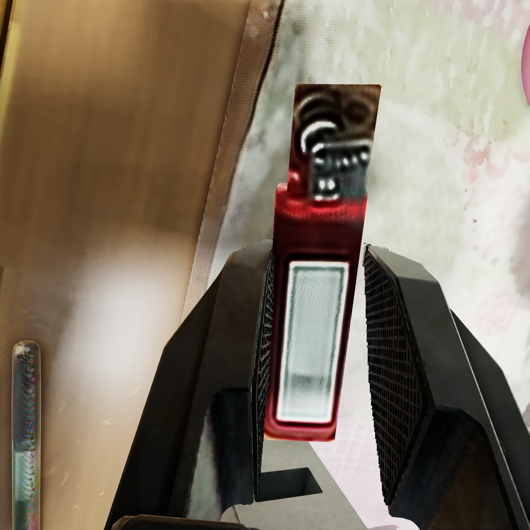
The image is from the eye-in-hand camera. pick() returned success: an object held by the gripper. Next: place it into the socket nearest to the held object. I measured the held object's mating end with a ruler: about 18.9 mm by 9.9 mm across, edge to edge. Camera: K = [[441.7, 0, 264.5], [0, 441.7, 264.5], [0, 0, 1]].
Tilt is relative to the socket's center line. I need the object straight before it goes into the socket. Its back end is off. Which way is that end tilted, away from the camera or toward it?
Toward the camera.
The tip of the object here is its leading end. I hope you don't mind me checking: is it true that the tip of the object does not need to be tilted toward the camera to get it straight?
No
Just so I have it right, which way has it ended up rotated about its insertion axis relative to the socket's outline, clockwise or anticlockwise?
Clockwise
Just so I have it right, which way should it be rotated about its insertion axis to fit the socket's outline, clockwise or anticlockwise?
Anticlockwise
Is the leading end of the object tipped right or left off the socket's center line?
Right
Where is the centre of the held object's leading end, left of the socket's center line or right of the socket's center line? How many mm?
2 mm right
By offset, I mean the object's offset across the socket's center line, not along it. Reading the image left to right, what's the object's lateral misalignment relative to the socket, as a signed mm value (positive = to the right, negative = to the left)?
+2 mm
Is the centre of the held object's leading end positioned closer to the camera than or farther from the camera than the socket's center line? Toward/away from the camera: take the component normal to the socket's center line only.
Farther
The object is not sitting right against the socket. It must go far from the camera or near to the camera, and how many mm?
Near to the camera, by 3 mm.
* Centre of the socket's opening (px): [283, 483]
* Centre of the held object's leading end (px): [298, 431]
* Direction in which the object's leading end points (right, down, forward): [-0.03, 0.93, 0.38]
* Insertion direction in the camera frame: [-0.13, 0.97, 0.21]
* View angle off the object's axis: 48 deg
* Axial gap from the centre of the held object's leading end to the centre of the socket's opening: 15 mm
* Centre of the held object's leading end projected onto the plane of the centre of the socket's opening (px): [290, 478]
